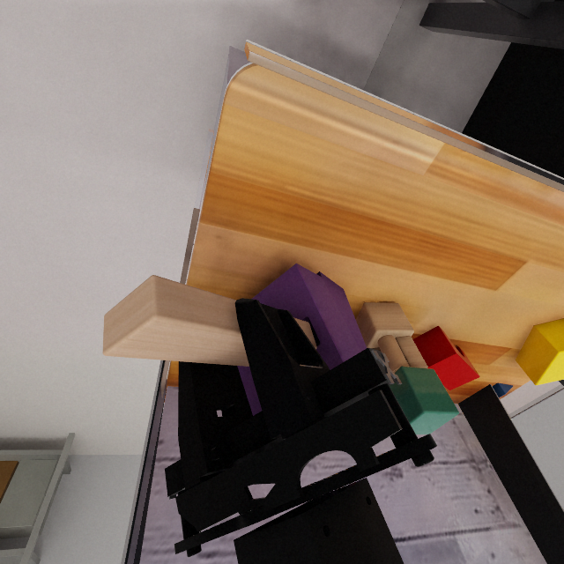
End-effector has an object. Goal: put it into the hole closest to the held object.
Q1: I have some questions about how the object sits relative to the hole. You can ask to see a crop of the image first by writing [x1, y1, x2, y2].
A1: [60, 150, 400, 490]
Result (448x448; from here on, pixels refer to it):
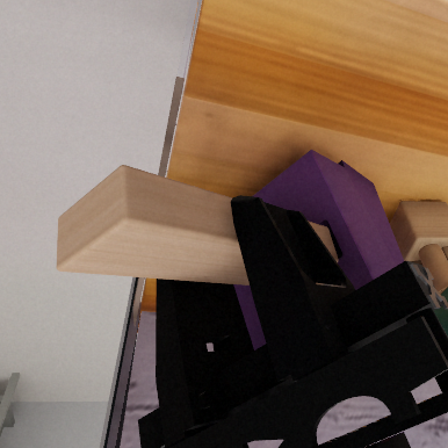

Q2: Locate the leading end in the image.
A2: (305, 257)

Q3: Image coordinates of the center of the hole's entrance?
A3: (306, 255)

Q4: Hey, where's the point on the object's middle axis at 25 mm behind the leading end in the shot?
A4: (265, 250)

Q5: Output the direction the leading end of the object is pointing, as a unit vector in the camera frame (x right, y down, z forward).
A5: [0.59, 0.26, 0.76]

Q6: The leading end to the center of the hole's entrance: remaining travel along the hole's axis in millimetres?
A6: 1 mm

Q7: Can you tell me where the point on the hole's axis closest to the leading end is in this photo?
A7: (305, 255)

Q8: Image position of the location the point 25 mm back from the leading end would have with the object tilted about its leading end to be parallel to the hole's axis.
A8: (265, 251)

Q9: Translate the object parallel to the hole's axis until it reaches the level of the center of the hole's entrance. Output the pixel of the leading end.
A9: (306, 258)

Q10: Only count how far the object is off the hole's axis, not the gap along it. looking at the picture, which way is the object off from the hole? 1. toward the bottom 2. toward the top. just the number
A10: 1

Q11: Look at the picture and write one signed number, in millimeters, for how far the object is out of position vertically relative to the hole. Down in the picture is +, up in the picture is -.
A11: +1 mm

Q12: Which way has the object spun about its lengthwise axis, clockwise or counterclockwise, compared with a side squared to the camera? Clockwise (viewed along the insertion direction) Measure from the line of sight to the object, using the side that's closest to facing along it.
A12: Counterclockwise

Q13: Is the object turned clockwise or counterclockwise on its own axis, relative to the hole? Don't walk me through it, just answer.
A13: Clockwise

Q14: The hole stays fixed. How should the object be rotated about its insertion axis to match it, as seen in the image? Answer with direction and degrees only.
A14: counterclockwise 7 degrees

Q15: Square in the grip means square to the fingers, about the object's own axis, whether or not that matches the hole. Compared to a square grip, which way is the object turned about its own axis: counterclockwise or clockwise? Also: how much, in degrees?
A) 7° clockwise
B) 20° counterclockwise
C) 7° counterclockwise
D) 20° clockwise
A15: A

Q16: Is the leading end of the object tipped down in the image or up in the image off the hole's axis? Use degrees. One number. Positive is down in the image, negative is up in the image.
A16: 0
